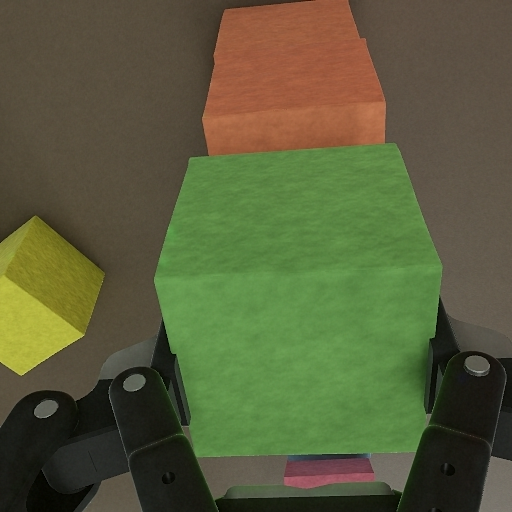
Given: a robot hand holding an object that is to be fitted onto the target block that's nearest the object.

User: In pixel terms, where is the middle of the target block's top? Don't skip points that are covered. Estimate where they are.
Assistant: [298, 187]

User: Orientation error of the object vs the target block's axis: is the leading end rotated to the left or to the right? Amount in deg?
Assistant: 1 degree left

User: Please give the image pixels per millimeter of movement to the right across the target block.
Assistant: 2.7

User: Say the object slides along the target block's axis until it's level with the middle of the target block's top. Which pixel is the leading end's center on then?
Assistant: [295, 187]

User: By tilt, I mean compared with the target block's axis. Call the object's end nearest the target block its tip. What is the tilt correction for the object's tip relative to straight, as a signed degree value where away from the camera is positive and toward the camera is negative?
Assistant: -4°

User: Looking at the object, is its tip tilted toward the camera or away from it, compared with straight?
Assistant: away

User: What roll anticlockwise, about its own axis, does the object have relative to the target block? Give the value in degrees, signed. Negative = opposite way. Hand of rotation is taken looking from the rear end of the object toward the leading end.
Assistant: -1

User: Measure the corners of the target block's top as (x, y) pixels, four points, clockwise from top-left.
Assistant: [199, 116], [387, 99], [383, 248], [227, 258]

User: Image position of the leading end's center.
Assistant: [296, 235]

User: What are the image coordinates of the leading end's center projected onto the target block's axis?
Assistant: [300, 235]

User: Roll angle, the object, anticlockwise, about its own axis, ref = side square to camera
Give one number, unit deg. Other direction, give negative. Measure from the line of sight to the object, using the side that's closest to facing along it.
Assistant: 1

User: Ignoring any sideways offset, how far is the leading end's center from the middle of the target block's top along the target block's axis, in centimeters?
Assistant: 2.91 cm

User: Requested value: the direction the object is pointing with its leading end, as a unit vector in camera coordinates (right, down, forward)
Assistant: [0.03, -0.58, 0.82]

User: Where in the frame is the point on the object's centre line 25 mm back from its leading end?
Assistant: [298, 282]

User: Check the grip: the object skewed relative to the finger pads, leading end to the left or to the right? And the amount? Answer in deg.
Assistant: 0 degrees
